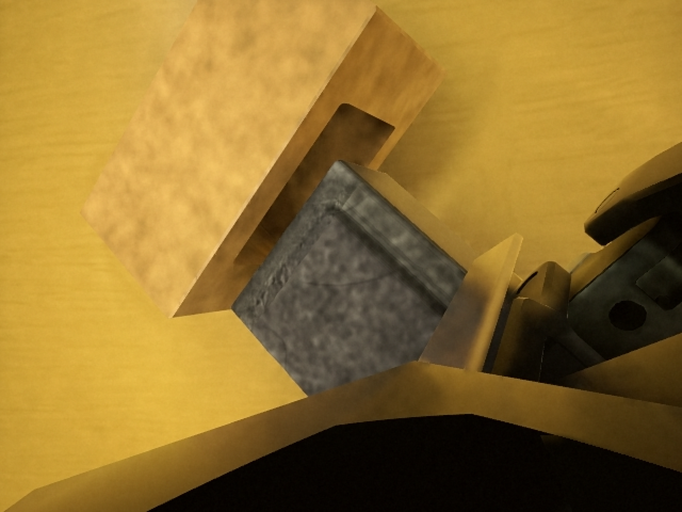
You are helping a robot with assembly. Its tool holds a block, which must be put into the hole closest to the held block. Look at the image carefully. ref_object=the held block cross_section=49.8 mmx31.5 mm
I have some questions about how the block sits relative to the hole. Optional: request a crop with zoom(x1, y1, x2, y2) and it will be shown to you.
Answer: zoom(60, 40, 430, 410)
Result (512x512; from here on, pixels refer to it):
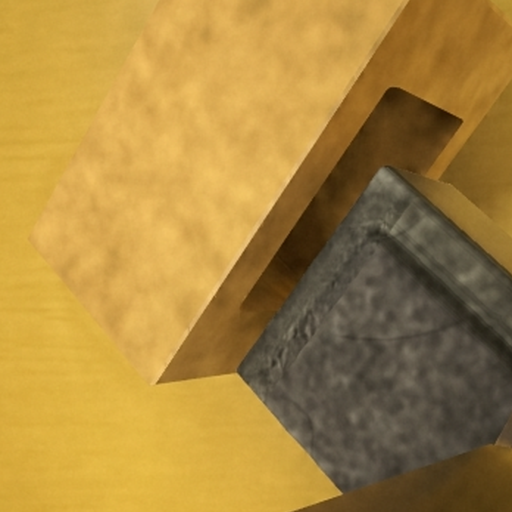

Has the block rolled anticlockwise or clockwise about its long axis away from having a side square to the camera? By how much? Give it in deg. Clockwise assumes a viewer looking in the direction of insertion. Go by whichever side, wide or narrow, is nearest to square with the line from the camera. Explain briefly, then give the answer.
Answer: Across its leading end, its midline runs from (276, 365) to (418, 172)
Square to the camera, that would run from (256, 363) to (431, 184)
So it's rolled about 20° anticlockwise
Final answer: 20° anticlockwise

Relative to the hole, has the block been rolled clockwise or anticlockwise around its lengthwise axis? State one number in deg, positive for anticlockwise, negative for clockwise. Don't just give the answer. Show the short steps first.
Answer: Across its leading end, its midline runs from (276, 365) to (418, 172)
Matched to the hole, that would run from (277, 365) to (417, 172)
So it's rolled about 0°
Final answer: 0

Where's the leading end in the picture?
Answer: (344, 273)

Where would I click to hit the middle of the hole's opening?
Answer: (355, 212)

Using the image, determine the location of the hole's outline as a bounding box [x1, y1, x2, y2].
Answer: [235, 83, 464, 312]

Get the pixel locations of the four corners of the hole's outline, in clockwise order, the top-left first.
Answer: (390, 83), (464, 120), (328, 308), (235, 312)

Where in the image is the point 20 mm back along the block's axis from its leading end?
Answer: (412, 341)

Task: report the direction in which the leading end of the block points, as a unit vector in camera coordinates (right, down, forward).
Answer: [-0.67, -0.66, 0.34]

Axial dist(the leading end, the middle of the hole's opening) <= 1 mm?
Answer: No

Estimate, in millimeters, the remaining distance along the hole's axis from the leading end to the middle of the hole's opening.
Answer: 7.3 mm

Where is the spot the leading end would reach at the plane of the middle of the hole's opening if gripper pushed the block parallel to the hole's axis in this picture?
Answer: (320, 250)
